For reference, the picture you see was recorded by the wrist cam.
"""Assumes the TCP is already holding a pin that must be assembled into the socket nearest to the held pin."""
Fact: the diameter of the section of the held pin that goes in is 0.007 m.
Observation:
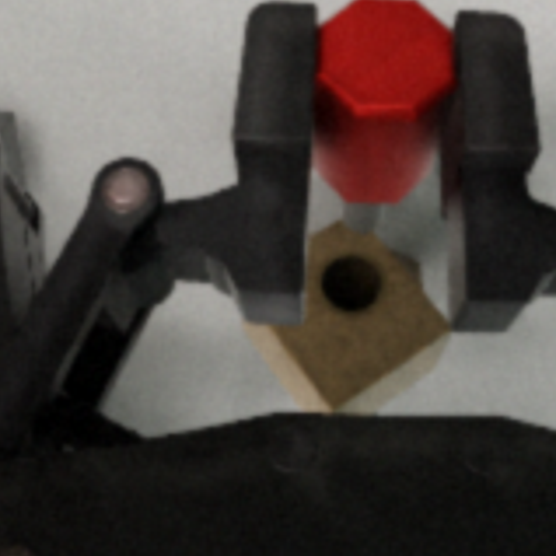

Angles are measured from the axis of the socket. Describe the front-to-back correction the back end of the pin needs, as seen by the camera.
Leaning away from the camera
